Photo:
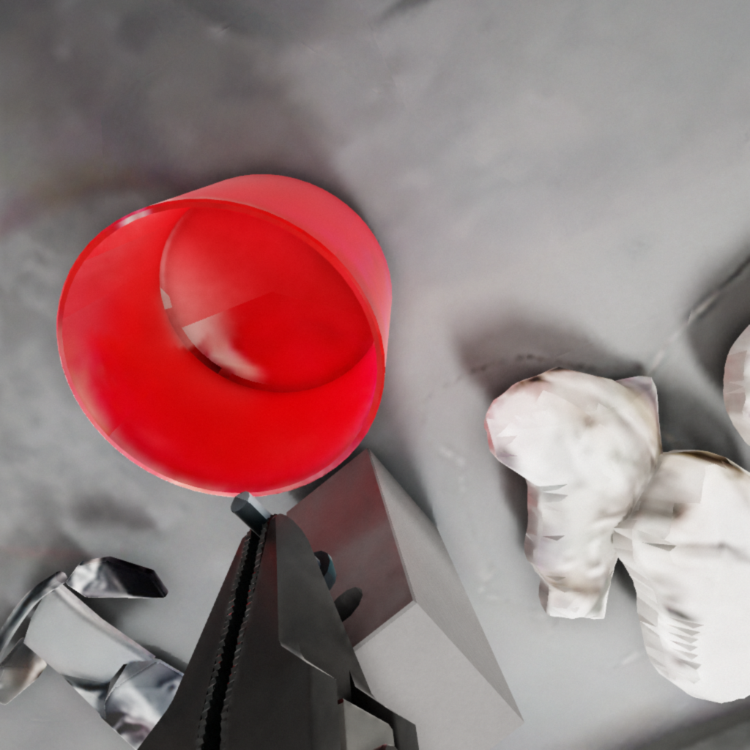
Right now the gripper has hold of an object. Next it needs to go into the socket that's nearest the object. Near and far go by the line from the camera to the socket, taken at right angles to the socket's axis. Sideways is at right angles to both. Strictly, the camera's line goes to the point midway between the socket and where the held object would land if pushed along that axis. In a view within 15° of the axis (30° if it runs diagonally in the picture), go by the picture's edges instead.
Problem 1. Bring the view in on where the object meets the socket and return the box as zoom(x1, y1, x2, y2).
zoom(170, 440, 400, 670)
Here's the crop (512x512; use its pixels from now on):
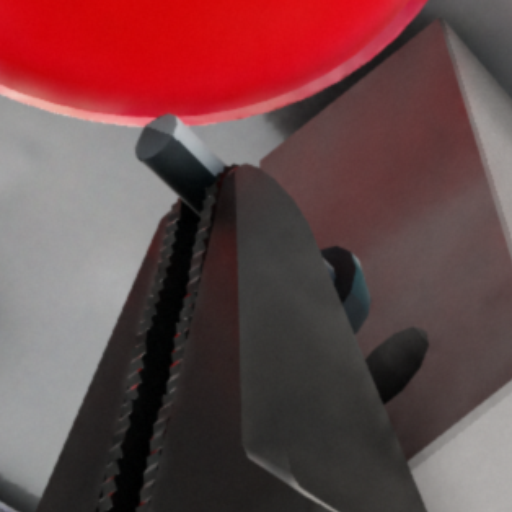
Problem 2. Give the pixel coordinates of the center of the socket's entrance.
[387, 369]
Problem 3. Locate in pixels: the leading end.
[347, 318]
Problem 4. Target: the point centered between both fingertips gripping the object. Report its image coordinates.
[236, 162]
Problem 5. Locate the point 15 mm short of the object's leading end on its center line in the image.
[216, 193]
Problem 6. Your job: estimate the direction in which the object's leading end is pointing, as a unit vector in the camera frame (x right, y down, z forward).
[0.58, 0.70, 0.41]
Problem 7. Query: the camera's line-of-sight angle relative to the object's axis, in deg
57
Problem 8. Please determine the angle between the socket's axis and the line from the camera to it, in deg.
65
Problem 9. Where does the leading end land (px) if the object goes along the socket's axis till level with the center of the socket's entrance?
[392, 366]
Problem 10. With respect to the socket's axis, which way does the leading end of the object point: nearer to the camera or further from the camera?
Further
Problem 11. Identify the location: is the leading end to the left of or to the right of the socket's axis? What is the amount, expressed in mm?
0.4 mm right
